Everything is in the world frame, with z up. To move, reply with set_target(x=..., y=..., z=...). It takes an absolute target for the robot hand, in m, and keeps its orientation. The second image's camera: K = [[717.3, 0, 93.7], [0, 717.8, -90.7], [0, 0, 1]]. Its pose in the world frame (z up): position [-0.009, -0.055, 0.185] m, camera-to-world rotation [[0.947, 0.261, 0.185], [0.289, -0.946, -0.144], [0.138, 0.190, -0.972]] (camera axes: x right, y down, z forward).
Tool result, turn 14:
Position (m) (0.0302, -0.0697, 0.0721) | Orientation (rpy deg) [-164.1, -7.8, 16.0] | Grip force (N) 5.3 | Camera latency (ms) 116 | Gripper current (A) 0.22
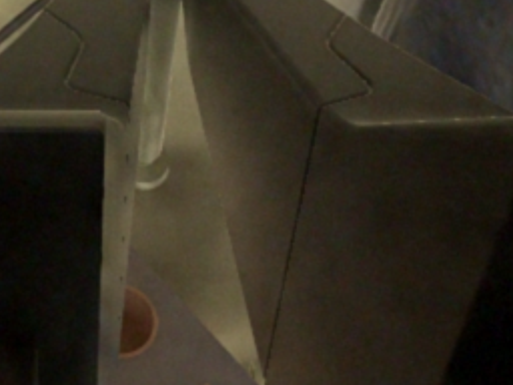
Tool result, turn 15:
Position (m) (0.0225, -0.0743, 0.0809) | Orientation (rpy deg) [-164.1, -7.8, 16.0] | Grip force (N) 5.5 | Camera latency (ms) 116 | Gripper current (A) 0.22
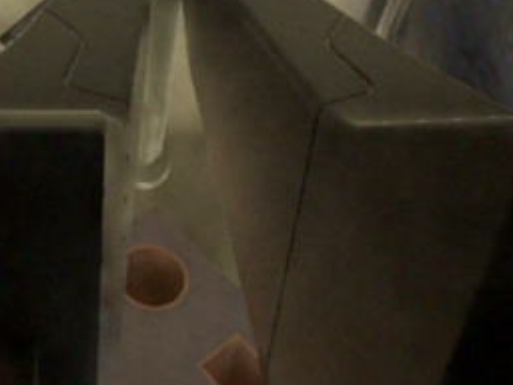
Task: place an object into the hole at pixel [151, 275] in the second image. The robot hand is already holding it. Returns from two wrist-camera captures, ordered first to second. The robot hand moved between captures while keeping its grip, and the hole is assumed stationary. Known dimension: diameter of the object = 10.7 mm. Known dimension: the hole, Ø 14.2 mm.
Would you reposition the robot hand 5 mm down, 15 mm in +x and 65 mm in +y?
set_target(x=0.0375, y=-0.0093, z=0.0759)
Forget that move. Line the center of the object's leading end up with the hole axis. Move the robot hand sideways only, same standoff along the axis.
set_target(x=0.0265, y=-0.0739, z=0.0836)
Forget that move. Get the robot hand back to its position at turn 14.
set_target(x=0.0302, y=-0.0697, z=0.0721)
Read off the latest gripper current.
0.22 A
